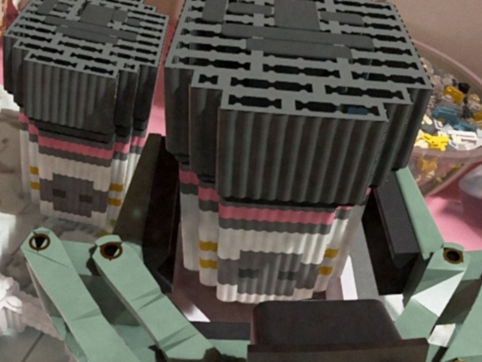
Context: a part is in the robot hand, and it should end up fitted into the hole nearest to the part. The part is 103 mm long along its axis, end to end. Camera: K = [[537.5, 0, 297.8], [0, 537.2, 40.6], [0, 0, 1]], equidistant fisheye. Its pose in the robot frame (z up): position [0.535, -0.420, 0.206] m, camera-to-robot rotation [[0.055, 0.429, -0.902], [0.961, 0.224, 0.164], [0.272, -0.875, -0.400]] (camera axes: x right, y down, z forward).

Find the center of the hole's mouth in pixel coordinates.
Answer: (263, 273)
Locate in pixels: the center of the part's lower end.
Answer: (263, 251)
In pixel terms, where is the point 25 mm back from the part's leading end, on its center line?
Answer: (269, 208)
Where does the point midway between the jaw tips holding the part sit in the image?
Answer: (271, 151)
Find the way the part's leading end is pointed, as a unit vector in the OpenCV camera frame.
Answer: [-0.13, 0.88, 0.47]
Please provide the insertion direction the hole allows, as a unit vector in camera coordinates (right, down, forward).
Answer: [-0.27, 0.88, 0.40]
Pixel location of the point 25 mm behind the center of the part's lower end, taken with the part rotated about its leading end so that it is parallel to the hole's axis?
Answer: (279, 207)
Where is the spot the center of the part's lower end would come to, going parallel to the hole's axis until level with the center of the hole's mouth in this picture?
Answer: (259, 261)
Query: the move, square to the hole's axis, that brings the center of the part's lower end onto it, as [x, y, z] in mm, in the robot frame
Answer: [5.9, 1.5, 0.0]
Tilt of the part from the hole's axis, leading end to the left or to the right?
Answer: right
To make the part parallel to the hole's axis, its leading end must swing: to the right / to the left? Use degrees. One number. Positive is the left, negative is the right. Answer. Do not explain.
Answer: 7.5
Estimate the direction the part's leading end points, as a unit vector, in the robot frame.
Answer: [-0.05, 0.15, -0.99]
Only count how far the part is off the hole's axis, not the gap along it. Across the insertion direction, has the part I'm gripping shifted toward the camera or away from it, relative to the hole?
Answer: It has shifted away from the camera.
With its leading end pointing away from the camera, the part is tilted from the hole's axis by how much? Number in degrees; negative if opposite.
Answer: 5.2
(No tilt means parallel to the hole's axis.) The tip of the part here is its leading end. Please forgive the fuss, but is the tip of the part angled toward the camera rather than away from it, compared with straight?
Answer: No
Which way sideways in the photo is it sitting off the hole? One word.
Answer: left
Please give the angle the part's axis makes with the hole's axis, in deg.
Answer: 9.2
